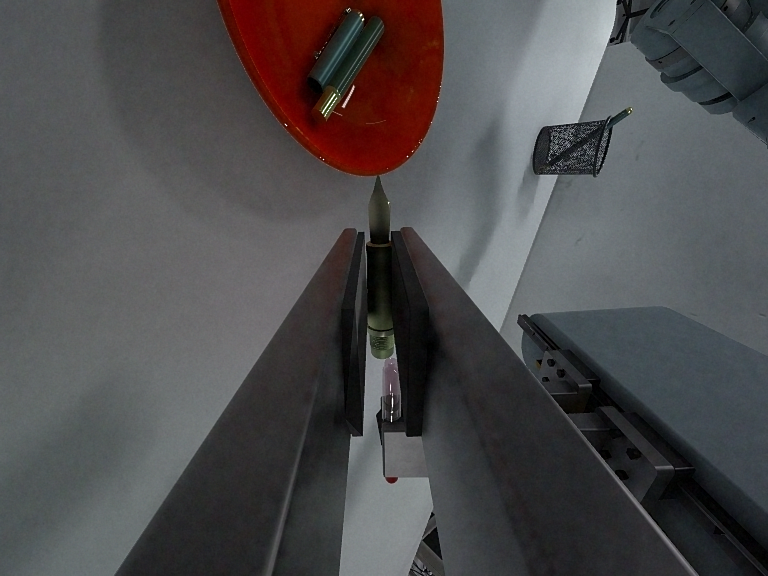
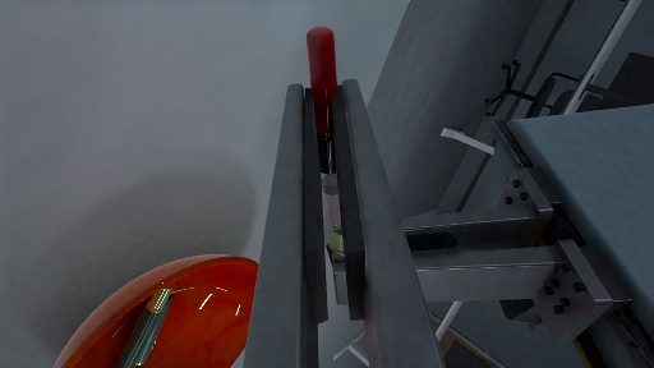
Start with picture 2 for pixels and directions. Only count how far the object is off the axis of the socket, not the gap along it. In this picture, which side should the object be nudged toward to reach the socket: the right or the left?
It should be nudged toward the right.
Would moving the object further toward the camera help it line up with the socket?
No
